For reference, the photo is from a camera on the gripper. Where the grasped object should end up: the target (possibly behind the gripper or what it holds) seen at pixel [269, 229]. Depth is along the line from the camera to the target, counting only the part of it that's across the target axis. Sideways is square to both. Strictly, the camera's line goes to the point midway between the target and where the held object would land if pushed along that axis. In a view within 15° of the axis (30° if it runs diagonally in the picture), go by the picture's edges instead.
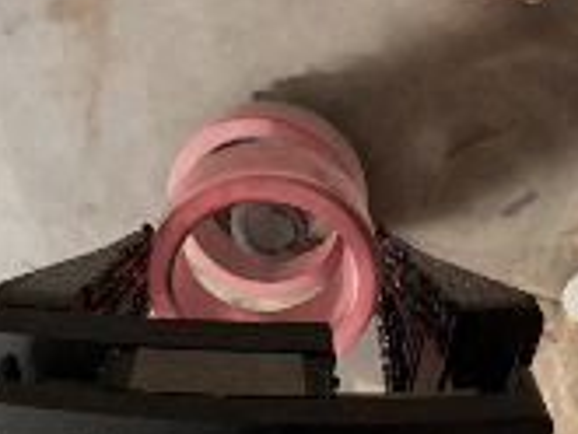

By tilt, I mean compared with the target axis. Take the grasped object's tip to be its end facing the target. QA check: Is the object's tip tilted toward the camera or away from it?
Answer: The tip is tilted 6.5° away from the camera.
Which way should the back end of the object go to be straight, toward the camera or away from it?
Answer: Away from the camera, by 6.5°.
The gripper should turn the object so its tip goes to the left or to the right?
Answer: So the tip goes to the right.
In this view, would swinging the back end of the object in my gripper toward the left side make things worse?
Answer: No
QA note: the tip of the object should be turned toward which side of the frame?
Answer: Right
